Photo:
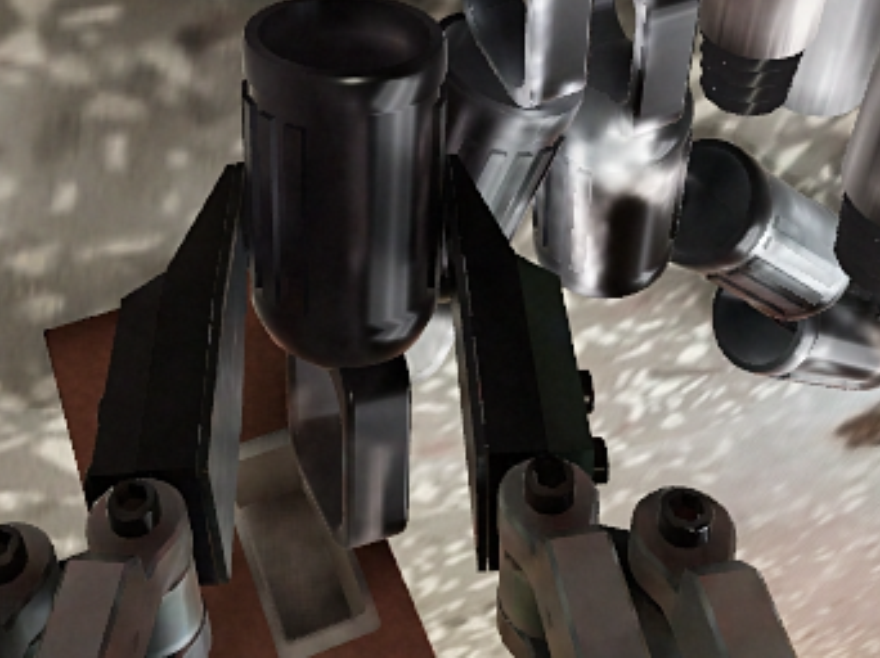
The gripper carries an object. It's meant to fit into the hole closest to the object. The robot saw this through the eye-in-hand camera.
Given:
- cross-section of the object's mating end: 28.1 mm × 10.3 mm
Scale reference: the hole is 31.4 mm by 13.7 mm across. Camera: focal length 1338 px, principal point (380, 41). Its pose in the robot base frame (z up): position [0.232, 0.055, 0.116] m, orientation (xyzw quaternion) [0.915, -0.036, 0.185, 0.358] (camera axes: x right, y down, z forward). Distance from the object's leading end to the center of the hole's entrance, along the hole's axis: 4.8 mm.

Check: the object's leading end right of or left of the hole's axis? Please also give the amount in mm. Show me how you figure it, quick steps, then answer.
Leading end at (345, 501), hole at (293, 535)
Gap along the axis ≈ 4.8 mm
Pushed straight in, it lands at (345, 515)
Its miss has a component of 51.8 px right
Scale that way ≈ 6.22 px/mm
Offset = 51.8 / 6.22 = 8.3 mm
=> 8.3 mm right

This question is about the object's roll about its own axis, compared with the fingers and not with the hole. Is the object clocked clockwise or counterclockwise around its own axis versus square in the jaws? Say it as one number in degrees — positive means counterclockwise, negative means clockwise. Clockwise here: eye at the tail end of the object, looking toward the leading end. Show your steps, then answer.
Across its leading end, its midline runs from (315, 509) to (374, 492)
Square in the fingers, that would run from (313, 500) to (376, 501)
So it's rolled about 21° counterclockwise
=> 21

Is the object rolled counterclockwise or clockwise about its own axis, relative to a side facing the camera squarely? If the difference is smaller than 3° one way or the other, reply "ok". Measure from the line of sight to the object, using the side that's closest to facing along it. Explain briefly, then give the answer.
Across its leading end, its midline runs from (315, 509) to (374, 492)
Square to the camera, that would run from (313, 500) to (376, 501)
So it's rolled about 23° counterclockwise
=> Counterclockwise

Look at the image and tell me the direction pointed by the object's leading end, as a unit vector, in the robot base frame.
[-0.08, -0.96, 0.28]

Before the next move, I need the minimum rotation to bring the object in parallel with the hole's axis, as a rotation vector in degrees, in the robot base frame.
[16, 1, 7]

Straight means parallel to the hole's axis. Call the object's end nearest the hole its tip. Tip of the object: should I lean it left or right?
Right.

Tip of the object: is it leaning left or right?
Left.

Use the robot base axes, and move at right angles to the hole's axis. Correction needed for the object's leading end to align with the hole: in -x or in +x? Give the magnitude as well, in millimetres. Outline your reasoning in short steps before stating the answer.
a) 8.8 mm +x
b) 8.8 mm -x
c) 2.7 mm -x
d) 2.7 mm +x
Move right ≈ -8.3 mm, along [0.95, 0.05, 0.31]
Move away from the camera ≈ -3.1 mm, along [0.31, 0.02, -0.95]
x: -8.3 × 0.95 + -3.1 × 0.31 = -8.8 mm
=> b

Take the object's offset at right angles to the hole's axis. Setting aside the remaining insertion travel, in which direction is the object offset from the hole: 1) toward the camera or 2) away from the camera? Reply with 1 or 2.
2

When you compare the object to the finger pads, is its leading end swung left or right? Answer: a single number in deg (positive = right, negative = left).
-5

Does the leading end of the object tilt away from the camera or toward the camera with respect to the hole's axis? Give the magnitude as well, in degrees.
18° toward

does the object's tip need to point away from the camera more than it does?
yes

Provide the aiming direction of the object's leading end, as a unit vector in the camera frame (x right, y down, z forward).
[-0.04, 0.91, 0.42]

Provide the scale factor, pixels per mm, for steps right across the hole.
6.3

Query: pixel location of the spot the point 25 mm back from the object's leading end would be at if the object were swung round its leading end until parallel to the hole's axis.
(345, 416)
